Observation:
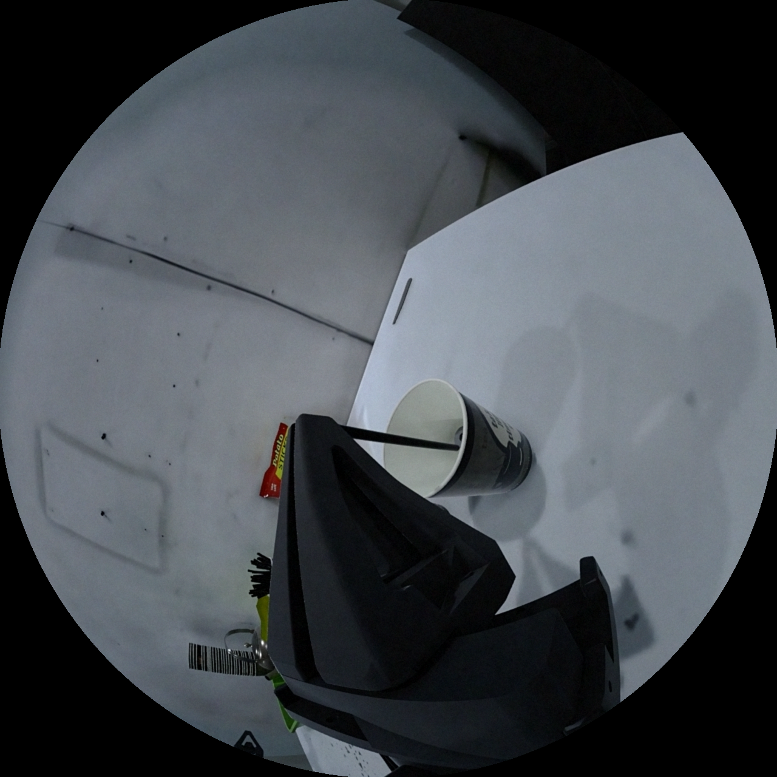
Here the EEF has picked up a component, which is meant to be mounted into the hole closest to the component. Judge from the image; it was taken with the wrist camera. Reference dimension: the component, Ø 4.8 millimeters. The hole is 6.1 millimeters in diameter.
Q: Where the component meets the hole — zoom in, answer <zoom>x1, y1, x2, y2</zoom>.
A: <zoom>390, 390, 490, 490</zoom>
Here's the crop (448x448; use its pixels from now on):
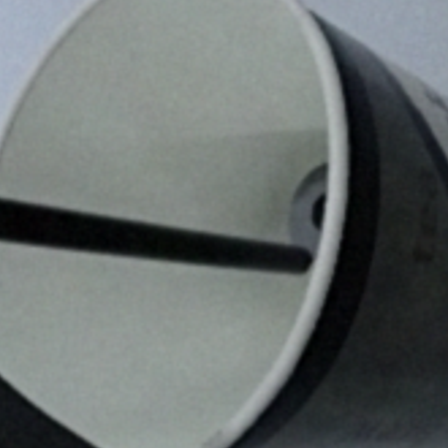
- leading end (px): [298, 260]
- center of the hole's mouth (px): [325, 211]
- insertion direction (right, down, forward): [0.83, 0.31, 0.46]
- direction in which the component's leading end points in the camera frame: [0.63, 0.24, 0.74]
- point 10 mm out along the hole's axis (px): [281, 198]
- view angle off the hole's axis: 45°
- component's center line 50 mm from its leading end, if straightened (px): [33, 190]
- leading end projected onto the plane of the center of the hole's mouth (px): [315, 265]
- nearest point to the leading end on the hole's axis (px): [308, 206]

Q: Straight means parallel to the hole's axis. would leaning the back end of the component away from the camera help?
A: yes

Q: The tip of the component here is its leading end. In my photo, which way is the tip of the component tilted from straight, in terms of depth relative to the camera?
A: Away from the camera

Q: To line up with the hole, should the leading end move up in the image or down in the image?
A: up

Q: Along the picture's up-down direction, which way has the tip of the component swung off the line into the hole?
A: Upward

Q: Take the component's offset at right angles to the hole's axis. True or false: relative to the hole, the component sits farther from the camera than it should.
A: False
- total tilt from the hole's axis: 20°
